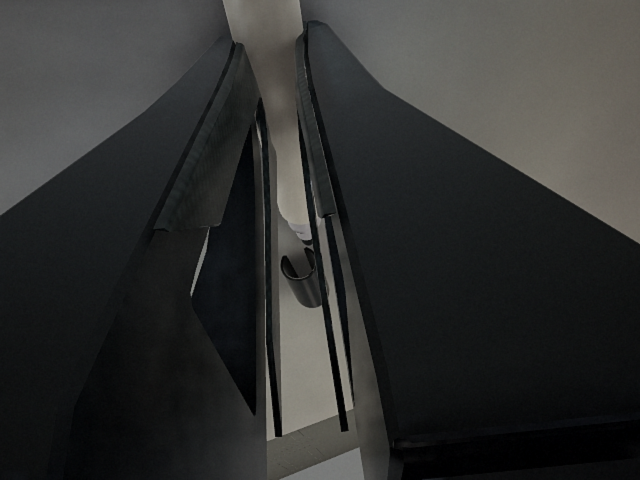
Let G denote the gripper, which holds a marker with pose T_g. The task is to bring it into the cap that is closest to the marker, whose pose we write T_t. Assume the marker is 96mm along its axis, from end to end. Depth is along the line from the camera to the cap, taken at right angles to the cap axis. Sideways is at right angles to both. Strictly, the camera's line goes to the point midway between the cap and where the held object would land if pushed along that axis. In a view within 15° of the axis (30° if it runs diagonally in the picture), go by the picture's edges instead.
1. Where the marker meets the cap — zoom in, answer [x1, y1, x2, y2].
[240, 180, 380, 320]
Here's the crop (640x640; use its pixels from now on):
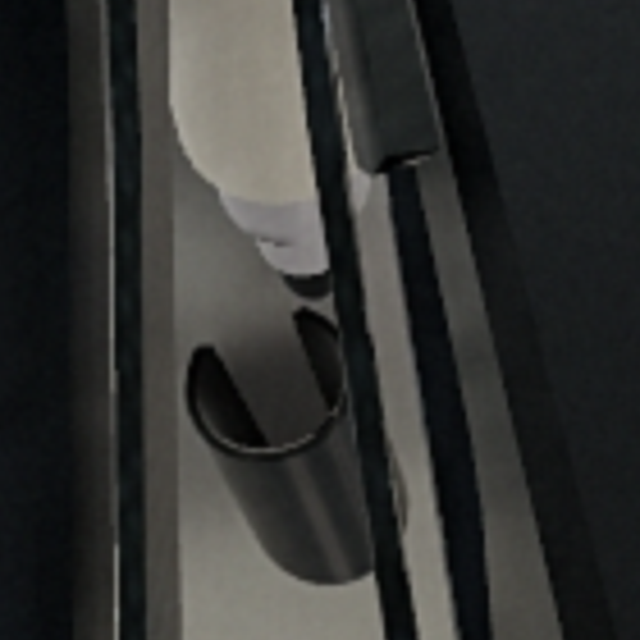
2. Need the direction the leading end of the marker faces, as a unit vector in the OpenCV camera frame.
[0.07, 0.46, 0.88]
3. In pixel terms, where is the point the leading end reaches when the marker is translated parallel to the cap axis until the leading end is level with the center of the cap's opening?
[326, 315]
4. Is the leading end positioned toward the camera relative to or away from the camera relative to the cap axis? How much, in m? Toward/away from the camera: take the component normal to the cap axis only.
away, 0.0023 m
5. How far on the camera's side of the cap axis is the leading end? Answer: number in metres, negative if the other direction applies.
-0.0023
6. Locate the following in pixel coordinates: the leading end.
[317, 293]
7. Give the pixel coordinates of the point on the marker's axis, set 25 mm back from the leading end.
[272, 66]
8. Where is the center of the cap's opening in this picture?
[268, 377]
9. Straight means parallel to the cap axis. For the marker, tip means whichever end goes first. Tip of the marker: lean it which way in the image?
Right
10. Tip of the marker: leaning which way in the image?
Left
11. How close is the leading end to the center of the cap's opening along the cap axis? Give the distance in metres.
0.0029 m
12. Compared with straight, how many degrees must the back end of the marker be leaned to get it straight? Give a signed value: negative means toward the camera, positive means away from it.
+2°
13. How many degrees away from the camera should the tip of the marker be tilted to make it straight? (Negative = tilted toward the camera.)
-2°
